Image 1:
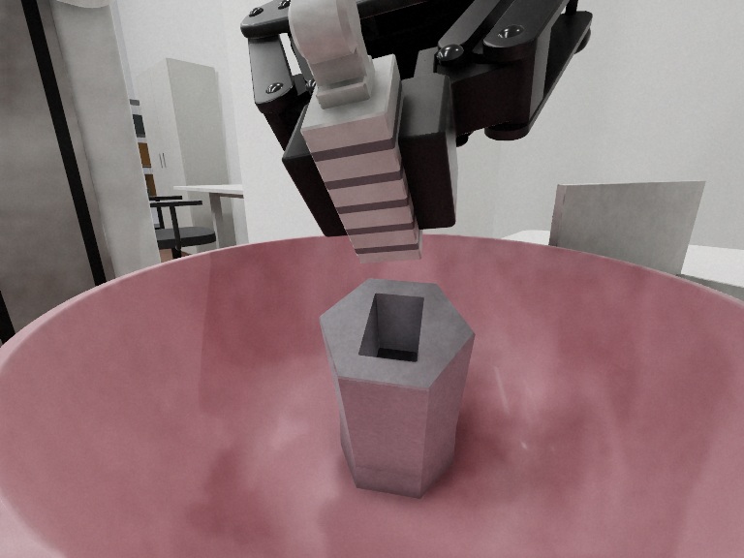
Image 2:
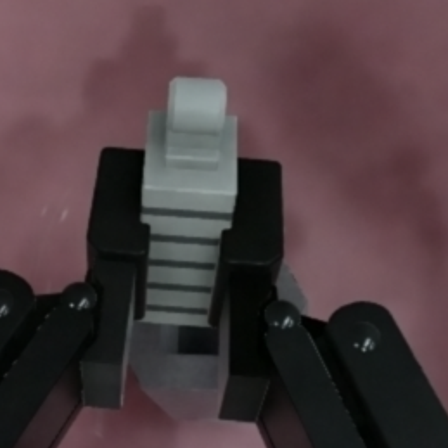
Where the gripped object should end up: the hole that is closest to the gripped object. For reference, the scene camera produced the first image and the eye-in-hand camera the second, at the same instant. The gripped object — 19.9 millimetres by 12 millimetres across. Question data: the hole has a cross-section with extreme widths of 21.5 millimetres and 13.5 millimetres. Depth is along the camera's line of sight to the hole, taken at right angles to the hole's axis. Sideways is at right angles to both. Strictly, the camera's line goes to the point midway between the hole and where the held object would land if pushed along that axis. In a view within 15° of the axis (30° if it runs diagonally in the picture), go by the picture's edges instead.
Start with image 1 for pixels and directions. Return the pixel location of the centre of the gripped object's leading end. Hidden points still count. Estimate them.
(394, 221)

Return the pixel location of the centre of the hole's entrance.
(393, 323)

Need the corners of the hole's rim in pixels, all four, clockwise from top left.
(375, 292), (424, 297), (416, 362), (357, 355)

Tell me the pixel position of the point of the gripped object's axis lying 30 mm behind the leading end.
(343, 75)

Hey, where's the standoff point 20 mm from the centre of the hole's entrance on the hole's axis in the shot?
(392, 259)

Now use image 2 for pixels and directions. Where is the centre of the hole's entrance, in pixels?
(198, 297)

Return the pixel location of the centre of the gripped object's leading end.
(177, 270)

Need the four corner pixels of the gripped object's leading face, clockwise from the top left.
(143, 217), (217, 223), (215, 328), (135, 322)

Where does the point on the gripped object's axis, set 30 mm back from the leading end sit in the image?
(192, 139)

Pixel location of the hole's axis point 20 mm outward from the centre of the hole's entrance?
(185, 267)

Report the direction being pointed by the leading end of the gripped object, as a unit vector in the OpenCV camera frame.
[-0.02, 0.61, 0.80]

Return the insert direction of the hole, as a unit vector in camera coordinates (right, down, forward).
[0.18, 0.31, 0.93]

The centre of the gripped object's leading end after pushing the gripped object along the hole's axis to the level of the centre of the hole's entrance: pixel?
(197, 311)

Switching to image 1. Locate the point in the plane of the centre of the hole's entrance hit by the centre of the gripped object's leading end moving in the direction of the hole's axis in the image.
(395, 316)

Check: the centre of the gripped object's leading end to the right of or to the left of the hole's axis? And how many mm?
Right, 0.6 mm

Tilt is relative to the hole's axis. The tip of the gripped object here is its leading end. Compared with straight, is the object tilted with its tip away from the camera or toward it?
It's tilted with its tip away from the camera.

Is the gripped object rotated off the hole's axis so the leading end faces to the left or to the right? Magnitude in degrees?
Right, 12°

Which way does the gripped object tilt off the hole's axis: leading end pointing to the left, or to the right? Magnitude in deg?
Right, 12°

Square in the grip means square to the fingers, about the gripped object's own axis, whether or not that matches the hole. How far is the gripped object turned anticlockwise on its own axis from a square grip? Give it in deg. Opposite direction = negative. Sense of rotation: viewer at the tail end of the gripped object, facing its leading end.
1

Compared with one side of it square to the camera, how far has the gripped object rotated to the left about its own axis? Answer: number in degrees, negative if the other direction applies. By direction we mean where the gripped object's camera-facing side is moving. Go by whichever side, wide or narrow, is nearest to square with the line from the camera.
19

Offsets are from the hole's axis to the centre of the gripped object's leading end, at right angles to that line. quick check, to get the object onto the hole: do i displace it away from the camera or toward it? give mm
toward the camera, 2.7 mm

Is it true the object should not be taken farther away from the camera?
Yes

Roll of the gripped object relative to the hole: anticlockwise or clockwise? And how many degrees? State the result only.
Anticlockwise, 1°
